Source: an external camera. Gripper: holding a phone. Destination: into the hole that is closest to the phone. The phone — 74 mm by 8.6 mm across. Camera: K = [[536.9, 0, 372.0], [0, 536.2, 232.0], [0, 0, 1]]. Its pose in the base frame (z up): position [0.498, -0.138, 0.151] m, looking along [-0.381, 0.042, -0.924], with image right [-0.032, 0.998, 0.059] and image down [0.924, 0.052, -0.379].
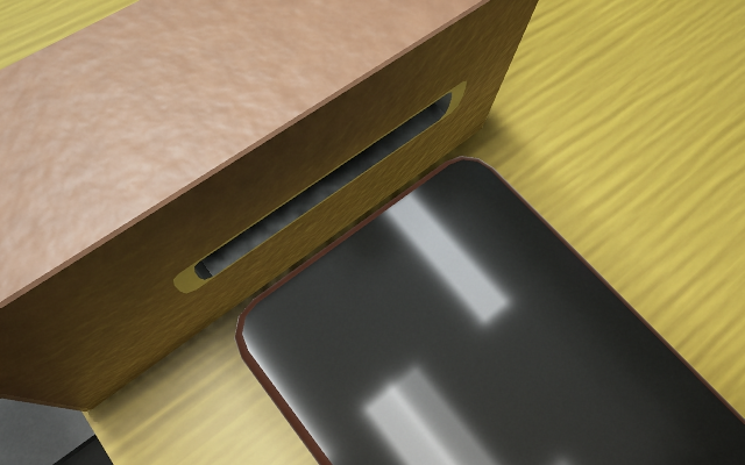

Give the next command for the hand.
Move the phone 3.9 mm to the right and 1.6 mm away from the viewer. Then guide it straight in.
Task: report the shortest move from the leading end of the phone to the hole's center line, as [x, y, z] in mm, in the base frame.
[-2.8, 3.2, -0.4]
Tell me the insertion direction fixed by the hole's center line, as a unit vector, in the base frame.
[-0.75, -0.66, 0.00]
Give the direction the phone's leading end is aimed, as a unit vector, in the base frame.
[-0.75, -0.66, 0.00]
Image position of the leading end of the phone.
[353, 229]
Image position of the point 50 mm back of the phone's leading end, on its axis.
[503, 402]
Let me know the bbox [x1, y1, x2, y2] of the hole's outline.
[195, 97, 451, 278]
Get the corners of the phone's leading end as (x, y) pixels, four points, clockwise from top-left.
[232, 310], [458, 149], [451, 165], [237, 319]
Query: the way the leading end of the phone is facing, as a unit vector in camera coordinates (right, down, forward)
[-0.64, -0.73, 0.26]
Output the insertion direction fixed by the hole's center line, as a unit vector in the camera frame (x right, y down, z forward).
[-0.63, -0.73, 0.26]
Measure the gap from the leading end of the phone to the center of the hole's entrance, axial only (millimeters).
12.9 mm
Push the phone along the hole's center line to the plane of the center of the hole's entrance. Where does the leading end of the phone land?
[320, 190]
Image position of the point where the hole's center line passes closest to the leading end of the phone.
[367, 220]
